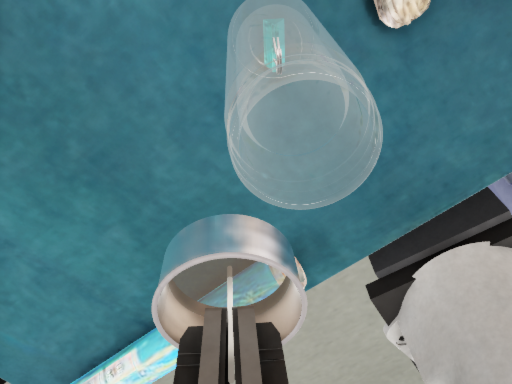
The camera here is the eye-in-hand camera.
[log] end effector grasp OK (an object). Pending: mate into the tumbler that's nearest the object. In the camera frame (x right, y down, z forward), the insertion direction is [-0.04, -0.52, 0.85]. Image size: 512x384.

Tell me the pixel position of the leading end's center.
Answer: (229, 266)
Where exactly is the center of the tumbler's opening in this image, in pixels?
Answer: (306, 146)
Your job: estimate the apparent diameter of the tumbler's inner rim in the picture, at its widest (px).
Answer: 138 px
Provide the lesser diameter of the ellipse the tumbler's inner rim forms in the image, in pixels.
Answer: 120 px
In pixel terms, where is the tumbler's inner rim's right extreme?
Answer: (375, 137)
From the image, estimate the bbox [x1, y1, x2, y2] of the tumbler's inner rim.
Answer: [238, 79, 374, 203]
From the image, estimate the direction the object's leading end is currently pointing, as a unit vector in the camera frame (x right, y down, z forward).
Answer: [-0.06, -0.55, 0.83]
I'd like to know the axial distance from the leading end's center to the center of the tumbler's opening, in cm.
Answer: 3.59 cm
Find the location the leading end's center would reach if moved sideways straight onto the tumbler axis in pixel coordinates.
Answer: (321, 193)
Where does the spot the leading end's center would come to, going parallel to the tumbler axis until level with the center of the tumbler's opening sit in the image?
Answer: (230, 211)
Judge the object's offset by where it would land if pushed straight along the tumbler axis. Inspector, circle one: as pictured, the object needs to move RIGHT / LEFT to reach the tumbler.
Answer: Right
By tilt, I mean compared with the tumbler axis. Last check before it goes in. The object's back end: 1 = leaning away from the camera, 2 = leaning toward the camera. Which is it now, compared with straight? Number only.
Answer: 1
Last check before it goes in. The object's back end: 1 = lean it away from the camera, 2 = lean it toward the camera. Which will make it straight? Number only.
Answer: 2
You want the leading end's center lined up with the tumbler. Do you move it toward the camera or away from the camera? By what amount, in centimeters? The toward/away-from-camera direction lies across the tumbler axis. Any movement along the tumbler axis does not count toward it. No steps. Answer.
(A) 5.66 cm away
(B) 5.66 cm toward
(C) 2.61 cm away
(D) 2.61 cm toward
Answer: D
